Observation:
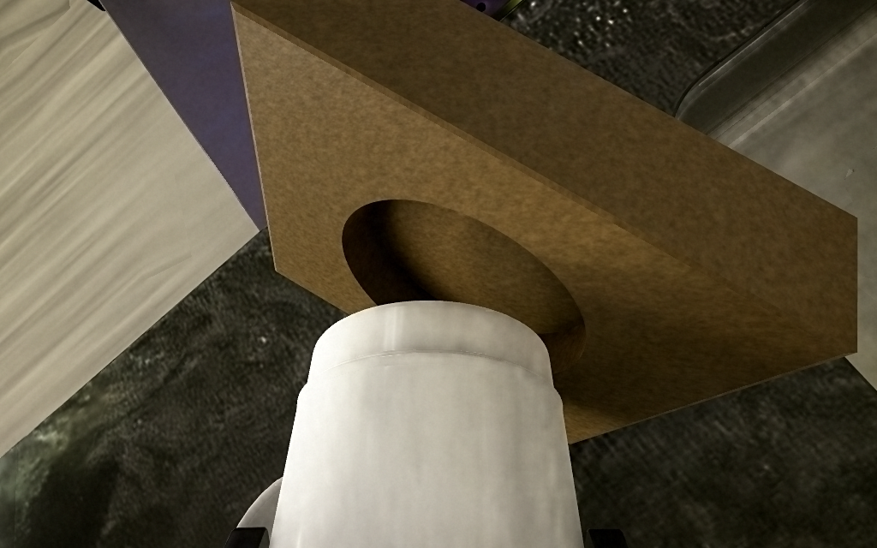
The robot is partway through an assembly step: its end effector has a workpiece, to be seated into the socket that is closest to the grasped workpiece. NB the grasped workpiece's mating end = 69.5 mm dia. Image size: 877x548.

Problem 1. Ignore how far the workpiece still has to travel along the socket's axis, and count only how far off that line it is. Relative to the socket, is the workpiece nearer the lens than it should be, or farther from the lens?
Farther
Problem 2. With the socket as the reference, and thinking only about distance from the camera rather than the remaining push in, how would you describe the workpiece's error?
Further from the camera than the target
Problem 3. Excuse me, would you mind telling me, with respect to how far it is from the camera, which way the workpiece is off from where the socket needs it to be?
Too far from the camera
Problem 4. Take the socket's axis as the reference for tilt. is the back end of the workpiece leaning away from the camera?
no
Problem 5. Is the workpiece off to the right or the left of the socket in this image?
The right
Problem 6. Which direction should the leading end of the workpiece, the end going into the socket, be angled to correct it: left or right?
right
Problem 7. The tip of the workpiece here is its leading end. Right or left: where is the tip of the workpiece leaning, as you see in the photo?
left
